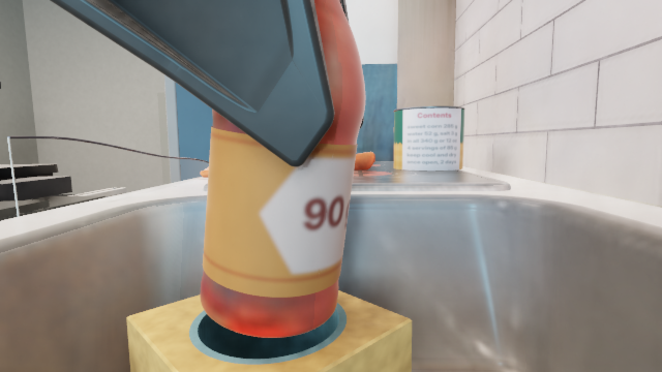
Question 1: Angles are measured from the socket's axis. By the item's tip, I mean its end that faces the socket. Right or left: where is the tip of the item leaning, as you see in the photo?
left
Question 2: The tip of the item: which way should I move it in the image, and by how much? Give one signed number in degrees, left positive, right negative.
-7°
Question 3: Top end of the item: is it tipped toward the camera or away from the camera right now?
toward
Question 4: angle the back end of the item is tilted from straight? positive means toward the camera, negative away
+5°
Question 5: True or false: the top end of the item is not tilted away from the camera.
True
